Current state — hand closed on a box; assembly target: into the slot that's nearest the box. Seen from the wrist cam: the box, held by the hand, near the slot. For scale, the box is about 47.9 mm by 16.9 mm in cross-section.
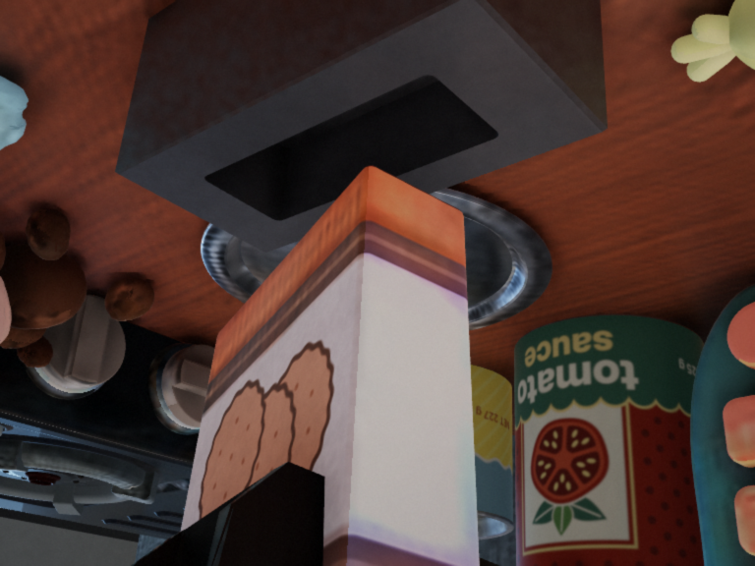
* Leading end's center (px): [330, 275]
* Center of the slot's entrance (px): [342, 158]
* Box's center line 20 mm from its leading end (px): [321, 381]
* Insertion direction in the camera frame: [0.06, -0.90, 0.42]
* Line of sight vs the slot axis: 57 degrees
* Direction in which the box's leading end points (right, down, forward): [0.03, -0.76, 0.65]
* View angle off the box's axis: 49 degrees
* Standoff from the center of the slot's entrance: 21 mm
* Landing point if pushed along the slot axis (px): [340, 164]
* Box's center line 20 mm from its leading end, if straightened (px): [319, 397]
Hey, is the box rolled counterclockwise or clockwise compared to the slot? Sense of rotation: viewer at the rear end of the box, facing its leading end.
Counterclockwise
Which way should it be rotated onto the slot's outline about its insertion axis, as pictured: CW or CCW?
CW
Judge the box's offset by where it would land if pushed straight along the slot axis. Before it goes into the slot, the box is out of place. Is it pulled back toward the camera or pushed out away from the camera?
Pushed out
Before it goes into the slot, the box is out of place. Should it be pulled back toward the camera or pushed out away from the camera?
Pulled back
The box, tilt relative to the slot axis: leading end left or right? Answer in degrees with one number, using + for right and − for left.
0
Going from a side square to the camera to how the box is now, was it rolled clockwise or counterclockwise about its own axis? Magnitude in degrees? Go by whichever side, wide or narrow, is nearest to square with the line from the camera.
28 degrees clockwise
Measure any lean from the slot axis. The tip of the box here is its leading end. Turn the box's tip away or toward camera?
toward
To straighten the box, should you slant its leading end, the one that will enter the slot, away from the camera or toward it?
toward
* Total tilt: 15 degrees
